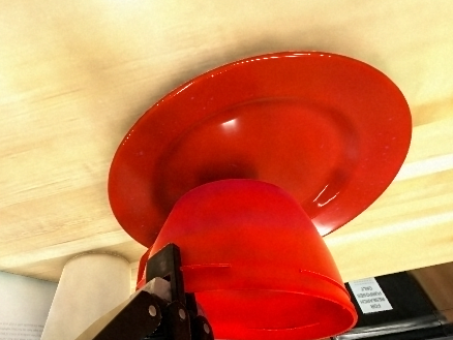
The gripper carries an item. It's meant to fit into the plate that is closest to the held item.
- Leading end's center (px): (233, 213)
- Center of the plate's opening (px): (257, 195)
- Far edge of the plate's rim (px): (271, 253)
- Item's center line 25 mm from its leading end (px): (234, 241)
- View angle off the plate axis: 55 degrees
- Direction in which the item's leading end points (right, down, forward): [0.06, -0.73, 0.68]
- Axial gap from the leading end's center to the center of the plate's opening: 15.4 mm
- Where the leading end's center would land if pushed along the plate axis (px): (229, 199)
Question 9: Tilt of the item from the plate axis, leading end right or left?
Right
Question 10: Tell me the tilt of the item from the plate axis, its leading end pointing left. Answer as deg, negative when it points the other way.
-10
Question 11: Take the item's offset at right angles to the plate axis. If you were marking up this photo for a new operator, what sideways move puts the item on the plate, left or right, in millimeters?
Right, 24.6 mm
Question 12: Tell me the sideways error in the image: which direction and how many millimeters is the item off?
Left, 24.6 mm
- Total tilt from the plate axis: 10 degrees
